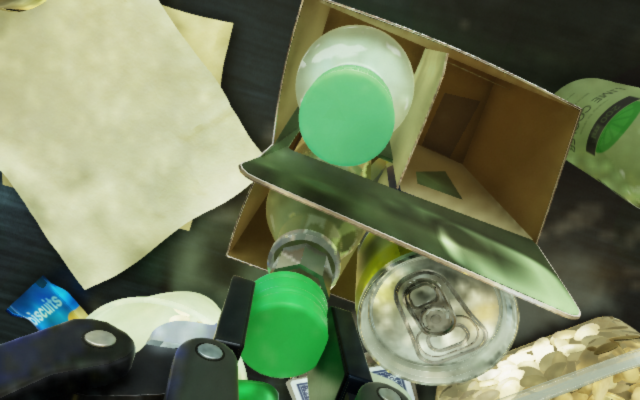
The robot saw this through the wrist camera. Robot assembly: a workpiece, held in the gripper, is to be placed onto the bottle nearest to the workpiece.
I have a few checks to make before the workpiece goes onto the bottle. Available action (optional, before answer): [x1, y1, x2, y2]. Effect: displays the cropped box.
[220, 240, 380, 400]
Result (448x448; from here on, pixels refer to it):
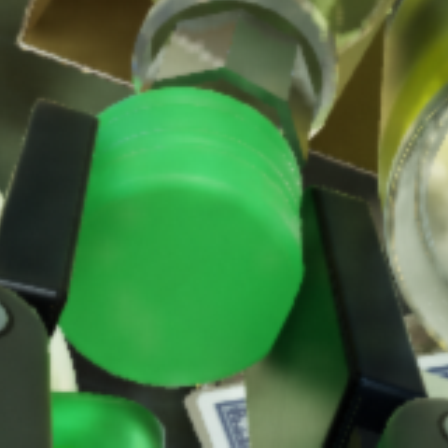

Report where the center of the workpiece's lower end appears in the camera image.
(182, 181)

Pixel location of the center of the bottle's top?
(213, 148)

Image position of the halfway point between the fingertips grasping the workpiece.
(170, 241)

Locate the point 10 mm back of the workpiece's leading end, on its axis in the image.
(177, 238)

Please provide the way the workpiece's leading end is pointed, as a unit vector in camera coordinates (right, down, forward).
[-0.02, -0.37, 0.93]

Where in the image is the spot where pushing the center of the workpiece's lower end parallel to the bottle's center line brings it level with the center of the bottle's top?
(187, 165)

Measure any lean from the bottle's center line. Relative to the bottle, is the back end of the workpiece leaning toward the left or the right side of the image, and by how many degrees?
Toward the right side, 7 degrees

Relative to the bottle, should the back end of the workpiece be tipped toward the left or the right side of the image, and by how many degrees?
Toward the left side, 7 degrees

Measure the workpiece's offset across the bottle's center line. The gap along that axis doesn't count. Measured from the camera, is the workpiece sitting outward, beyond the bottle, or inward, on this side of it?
Outward

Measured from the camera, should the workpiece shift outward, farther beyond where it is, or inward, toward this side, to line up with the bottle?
Inward
